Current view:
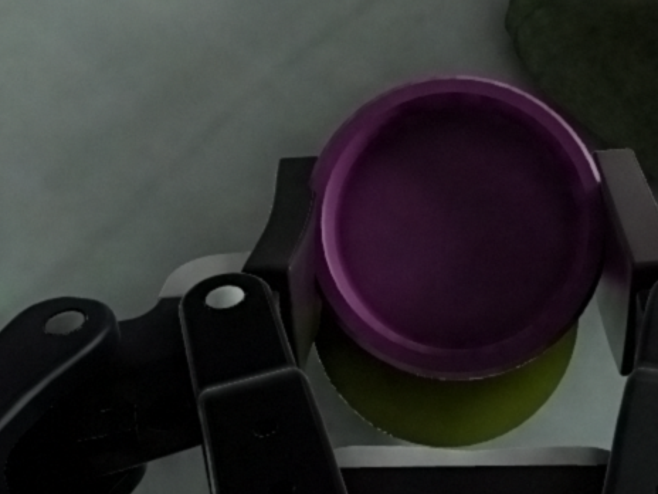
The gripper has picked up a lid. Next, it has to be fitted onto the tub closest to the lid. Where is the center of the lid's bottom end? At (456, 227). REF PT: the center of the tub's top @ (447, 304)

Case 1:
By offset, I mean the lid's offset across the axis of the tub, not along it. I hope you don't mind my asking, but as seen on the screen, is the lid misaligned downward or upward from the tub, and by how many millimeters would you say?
Upward, 12.3 mm
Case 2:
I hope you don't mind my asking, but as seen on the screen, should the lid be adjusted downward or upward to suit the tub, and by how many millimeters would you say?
Downward, 12.3 mm
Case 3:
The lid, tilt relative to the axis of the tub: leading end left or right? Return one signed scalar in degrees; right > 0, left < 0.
10
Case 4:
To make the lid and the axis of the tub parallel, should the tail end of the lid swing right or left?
Right
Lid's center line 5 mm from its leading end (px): (456, 221)
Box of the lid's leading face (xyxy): [308, 86, 604, 379]
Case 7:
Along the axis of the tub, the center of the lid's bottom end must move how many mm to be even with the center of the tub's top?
Hard to tell from nearly end-on: about 0 to 9 mm. A look from the side would settle it.
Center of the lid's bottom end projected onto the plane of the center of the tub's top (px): (451, 233)
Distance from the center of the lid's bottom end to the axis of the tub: 12.3 mm
